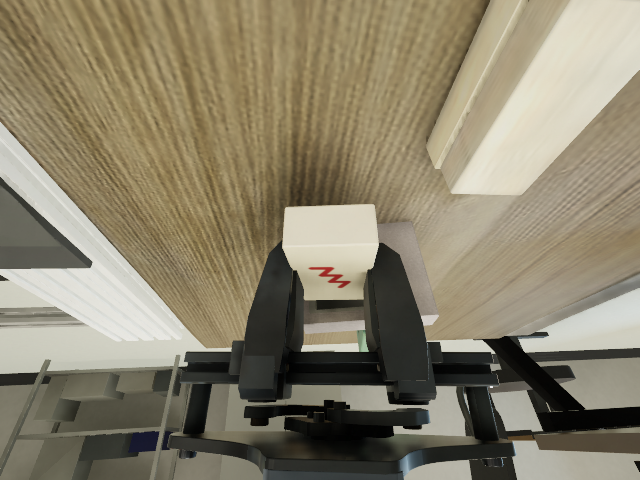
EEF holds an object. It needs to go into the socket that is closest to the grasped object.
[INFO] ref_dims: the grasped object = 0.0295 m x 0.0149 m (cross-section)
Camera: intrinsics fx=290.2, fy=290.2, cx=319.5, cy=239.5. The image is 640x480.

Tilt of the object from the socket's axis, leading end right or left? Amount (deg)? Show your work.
Leading end at (334, 285)
50 mm back along its center line: (331, 239)
If it were straight, that would be at (330, 224)
The difference has a component of 0.9 px right
At about 2.9 px/mm, that's 0.9 / 2.9 = 0.3 mm
Its tail end leans asin(0.3 / 50) = 0° that way
Answer: 0°

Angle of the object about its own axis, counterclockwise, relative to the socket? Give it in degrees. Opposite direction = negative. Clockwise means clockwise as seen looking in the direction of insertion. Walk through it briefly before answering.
Across its leading end, its midline runs from (304, 285) to (364, 284)
Matched to the socket, that would run from (304, 287) to (364, 283)
So it's rolled about 3° clockwise
Answer: -3

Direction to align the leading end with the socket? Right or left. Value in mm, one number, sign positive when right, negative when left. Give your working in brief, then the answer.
Leading end at (334, 285), socket at (344, 292)
Gap along the axis ≈ 8.6 mm
Pushed straight in, it lands at (334, 292)
Its miss has a component of 10.2 px left
Scale that way ≈ 1.94 px/mm
Offset = 10.2 / 1.94 = 5.3 mm
Answer: +5.3

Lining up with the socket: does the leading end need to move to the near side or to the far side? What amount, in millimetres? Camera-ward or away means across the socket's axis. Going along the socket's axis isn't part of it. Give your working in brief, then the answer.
Leading end at (334, 285), socket at (344, 292)
Gap along the axis ≈ 8.6 mm
Pushed straight in, it lands at (334, 292)
Its miss has a component of 0.1 px to the far side
Scale that way ≈ 1.8 px/mm
Offset = 0.1 / 1.8 = 0.1 mm
Answer: Near side, 0.1 mm

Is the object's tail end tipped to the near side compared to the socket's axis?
Yes

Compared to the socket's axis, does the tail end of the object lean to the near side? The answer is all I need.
Yes
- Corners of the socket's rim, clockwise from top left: (314, 280), (372, 275), (377, 305), (315, 310)
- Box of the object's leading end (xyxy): [304, 270, 365, 300]
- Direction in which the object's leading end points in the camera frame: [0.06, 0.45, 0.89]
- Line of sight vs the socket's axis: 24°
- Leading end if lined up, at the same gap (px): (344, 285)
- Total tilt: 7°
